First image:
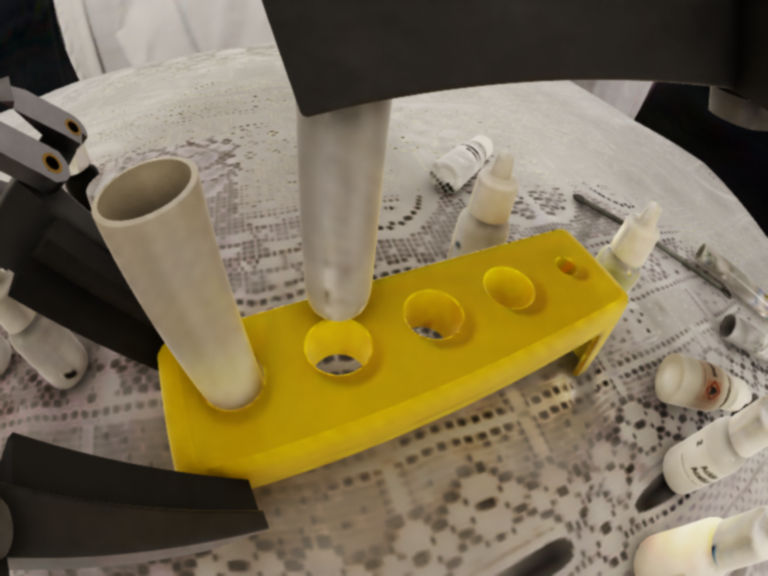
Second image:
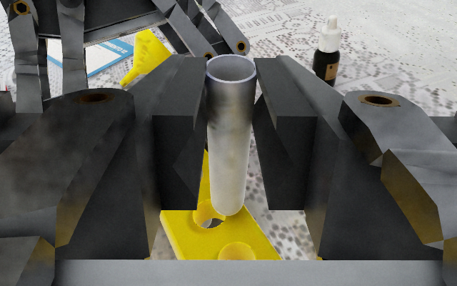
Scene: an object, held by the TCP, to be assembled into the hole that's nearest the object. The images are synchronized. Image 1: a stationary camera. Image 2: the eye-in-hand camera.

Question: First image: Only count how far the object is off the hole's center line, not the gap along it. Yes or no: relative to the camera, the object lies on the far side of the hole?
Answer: Yes
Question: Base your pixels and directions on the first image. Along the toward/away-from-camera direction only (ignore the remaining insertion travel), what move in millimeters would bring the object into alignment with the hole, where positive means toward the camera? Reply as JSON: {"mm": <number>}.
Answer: {"mm": 9.1}
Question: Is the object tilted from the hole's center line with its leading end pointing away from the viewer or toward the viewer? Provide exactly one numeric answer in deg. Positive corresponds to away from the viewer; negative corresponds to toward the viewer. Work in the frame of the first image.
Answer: -5
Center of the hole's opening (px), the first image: x=338, y=345
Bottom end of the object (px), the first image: x=338, y=305
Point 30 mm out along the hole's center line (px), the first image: x=338, y=256
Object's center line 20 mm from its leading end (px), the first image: x=338, y=240
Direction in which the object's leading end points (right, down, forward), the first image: [-0.09, 0.72, 0.68]
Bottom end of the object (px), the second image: x=227, y=205
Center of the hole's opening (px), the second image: x=209, y=213
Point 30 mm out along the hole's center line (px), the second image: x=201, y=174
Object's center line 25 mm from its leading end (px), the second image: x=228, y=172
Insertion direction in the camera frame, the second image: [0.07, 0.70, 0.71]
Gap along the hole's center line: 4.2 mm
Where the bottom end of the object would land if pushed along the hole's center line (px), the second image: x=227, y=210
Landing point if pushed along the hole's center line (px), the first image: x=338, y=315
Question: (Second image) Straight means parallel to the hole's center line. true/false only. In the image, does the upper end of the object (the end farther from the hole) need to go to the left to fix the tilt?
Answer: true
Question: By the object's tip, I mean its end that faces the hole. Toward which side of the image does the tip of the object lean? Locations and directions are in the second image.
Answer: Left
